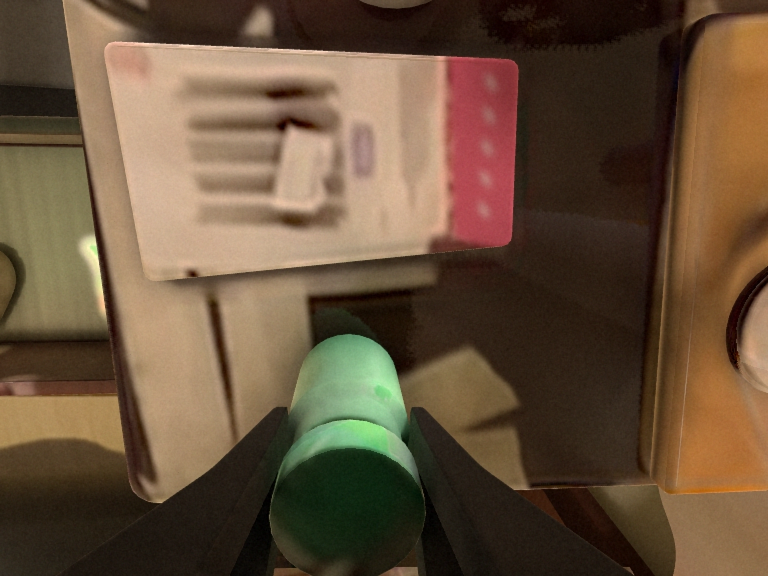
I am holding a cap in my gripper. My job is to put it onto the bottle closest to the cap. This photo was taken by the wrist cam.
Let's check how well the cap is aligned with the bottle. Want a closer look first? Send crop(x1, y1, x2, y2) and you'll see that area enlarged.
crop(250, 366, 460, 576)
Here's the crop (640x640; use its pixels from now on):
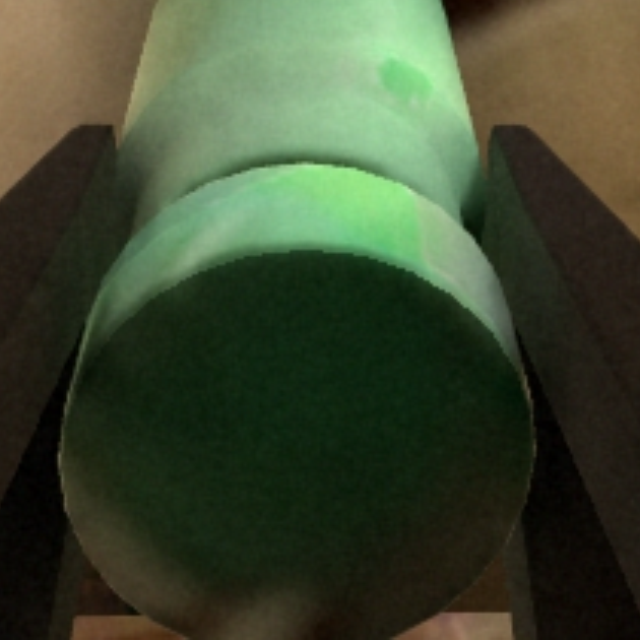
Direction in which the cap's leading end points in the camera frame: [-0.07, -0.22, 0.97]
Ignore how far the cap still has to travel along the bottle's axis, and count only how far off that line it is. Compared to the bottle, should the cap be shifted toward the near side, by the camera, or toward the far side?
Toward the near side, 2.1 mm.
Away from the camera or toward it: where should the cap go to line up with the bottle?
Toward it
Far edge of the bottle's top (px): (298, 467)
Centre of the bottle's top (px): (298, 311)
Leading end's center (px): (300, 354)
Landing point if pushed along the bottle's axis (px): (300, 338)
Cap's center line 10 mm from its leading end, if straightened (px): (300, 455)
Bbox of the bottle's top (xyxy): [118, 148, 473, 466]
